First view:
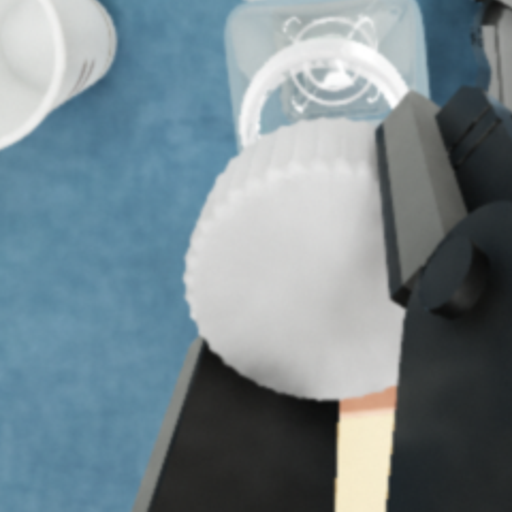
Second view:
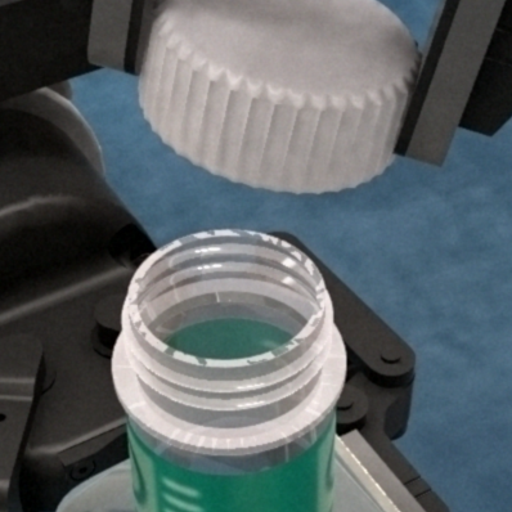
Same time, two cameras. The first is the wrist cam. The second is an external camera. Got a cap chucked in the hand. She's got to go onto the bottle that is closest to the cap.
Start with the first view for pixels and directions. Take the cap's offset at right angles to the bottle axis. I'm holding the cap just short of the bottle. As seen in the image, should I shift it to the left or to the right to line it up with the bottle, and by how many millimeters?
To the left, 1 mm
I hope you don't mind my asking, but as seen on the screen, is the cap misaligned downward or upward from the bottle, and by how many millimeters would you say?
Downward, 8 mm
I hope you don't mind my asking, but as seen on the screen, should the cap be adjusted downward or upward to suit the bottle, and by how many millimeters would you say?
Upward, 8 mm
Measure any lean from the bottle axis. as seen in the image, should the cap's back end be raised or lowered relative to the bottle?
it should be raised.
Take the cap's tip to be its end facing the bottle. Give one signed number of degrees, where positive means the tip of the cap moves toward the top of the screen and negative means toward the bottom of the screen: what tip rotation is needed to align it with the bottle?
-12
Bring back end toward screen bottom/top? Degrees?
Toward screen top, 12°
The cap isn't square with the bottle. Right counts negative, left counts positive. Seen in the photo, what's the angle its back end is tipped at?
2°
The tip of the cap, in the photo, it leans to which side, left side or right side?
right
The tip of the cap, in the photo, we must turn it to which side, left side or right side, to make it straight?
left
